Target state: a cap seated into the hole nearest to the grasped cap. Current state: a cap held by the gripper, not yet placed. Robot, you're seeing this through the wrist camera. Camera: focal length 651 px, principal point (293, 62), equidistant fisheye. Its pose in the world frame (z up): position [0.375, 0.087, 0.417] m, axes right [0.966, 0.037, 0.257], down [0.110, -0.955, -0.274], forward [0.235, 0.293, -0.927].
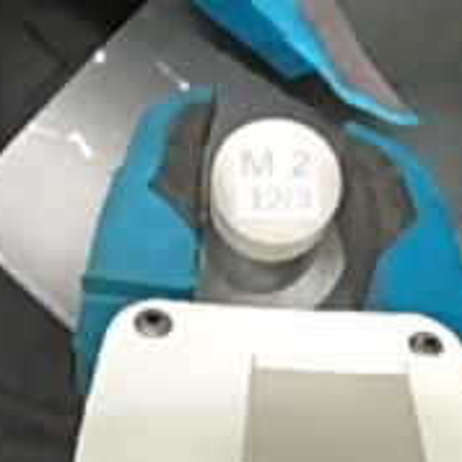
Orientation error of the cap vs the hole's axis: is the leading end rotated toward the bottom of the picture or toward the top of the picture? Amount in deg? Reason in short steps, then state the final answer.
Leading end at (271, 201)
20 mm back along its center line: (275, 185)
If it were straight, that would be at (285, 196)
The difference has a component of 11.0 px toward the top of the picture
At about 3.21 px/mm, that's 11.0 / 3.21 = 3.4 mm
Its back end leans asin(3.4 / 20) = 10° that way, so its leading end points toward the bottom of the picture
=> 10 degrees down
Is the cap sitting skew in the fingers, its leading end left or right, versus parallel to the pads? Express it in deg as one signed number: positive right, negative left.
1
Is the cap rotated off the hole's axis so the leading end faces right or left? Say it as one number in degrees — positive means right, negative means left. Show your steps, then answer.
Leading end at (271, 201)
20 mm back along its center line: (275, 185)
If it were straight, that would be at (285, 196)
The difference has a component of 10.1 px left
At about 3.15 px/mm, that's 10.1 / 3.15 = 3.2 mm
Its back end leans asin(3.2 / 20) = 9° that way, so its leading end points right
=> 9
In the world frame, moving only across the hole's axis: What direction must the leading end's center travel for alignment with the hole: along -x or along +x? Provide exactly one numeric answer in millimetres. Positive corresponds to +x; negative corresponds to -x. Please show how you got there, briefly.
Move right ≈ 0.8 mm, along [1.00, 0.04, 0.00]
Move toward the bottom of the picture ≈ 11.2 mm, along [0.04, -1.00, 0.00]
x: 0.8 × 1.0 + 11.2 × 0.04 = 1.2 mm
=> 1.2
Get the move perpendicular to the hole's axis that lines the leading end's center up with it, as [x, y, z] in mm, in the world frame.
[1.2, -11.2, 0.0]
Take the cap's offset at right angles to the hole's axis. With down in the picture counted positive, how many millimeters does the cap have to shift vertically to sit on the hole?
11.2 mm
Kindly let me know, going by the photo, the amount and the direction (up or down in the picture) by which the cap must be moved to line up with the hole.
Down, 11.2 mm
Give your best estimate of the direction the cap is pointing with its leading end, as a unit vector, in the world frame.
[0.17, -0.17, -0.97]
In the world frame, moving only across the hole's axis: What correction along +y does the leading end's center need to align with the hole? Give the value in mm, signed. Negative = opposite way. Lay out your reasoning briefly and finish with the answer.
Move right ≈ 0.8 mm, along [1.00, 0.04, 0.00]
Move toward the bottom of the picture ≈ 11.2 mm, along [0.04, -1.00, 0.00]
y: 0.8 × 0.04 + 11.2 × -1.0 = -11.2 mm
=> -11.2
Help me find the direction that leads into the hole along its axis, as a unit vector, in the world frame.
[0.00, 0.00, -1.00]
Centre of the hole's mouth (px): (261, 235)
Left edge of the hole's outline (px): (201, 233)
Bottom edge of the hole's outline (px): (260, 294)
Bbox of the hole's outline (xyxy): [201, 176, 318, 294]
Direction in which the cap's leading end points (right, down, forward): [-0.09, 0.44, 0.89]
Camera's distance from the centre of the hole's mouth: 24.0 cm
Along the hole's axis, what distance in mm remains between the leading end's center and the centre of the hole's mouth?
Can't tell exactly from nearly end-on: about 5 to 30 mm. A side view would help.
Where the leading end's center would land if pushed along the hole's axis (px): (259, 204)
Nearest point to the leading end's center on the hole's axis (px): (273, 234)
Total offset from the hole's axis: 11.2 mm
